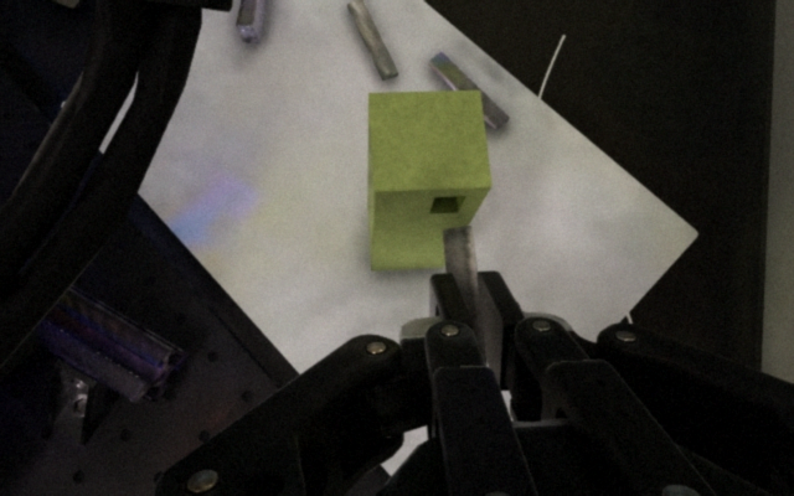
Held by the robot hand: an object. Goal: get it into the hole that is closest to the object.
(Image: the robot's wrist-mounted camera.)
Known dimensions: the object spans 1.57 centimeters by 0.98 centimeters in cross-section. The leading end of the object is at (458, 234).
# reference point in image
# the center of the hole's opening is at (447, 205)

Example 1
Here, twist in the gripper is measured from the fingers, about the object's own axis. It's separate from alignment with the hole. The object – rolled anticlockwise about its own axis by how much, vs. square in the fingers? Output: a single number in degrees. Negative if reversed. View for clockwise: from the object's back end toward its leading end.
13
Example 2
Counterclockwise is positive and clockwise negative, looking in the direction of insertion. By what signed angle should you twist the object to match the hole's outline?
-15°
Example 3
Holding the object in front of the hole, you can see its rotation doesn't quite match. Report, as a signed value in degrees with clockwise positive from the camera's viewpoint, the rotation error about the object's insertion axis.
-15 degrees
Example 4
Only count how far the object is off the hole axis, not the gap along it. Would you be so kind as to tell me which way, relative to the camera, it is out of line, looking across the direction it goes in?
Away from the camera
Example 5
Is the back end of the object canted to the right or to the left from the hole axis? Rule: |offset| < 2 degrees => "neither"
neither
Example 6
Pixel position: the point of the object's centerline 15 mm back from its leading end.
(462, 275)
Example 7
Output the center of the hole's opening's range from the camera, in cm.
18.2 cm
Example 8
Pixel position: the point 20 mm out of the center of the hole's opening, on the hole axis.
(452, 260)
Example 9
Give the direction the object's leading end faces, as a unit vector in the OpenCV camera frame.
[-0.05, -0.93, 0.35]
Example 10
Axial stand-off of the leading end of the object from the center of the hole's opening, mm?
10 mm
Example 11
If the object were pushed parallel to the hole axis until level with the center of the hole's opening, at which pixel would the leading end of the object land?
(456, 207)
